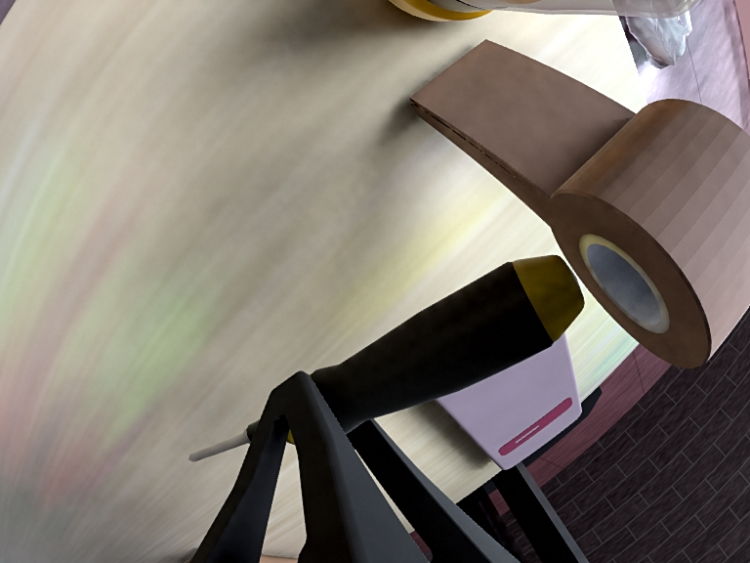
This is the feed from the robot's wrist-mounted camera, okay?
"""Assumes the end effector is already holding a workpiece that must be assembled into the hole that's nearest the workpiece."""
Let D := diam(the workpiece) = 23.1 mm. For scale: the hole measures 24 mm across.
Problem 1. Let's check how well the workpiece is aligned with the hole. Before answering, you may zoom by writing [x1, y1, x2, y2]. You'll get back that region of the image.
[290, 123, 730, 563]
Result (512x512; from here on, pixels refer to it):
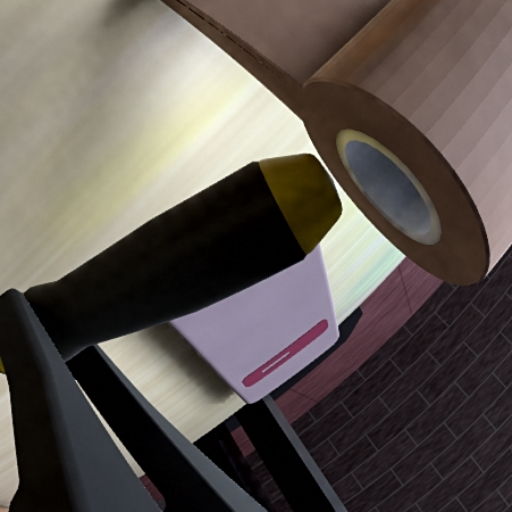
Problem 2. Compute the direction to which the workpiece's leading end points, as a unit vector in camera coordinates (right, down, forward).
[0.79, -0.48, -0.39]
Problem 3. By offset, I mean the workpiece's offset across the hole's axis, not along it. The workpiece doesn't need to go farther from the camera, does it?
No, it doesn't.
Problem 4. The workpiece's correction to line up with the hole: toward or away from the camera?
Toward
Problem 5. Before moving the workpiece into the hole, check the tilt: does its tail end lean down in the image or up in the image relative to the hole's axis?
up
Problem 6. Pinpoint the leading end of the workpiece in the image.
(333, 179)
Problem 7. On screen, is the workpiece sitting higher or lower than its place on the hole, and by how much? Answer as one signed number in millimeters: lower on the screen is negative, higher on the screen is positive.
+9 mm
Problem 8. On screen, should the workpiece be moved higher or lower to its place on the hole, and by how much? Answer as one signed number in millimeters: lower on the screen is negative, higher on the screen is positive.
-9 mm
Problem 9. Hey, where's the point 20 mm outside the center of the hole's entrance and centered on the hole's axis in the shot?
(315, 258)
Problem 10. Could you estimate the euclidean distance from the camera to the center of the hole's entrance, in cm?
9.4 cm
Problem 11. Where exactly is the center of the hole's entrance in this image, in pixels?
(386, 188)
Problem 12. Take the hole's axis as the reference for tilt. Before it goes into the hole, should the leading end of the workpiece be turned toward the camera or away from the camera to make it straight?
away
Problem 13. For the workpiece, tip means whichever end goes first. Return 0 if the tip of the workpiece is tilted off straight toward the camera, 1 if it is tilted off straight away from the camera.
0
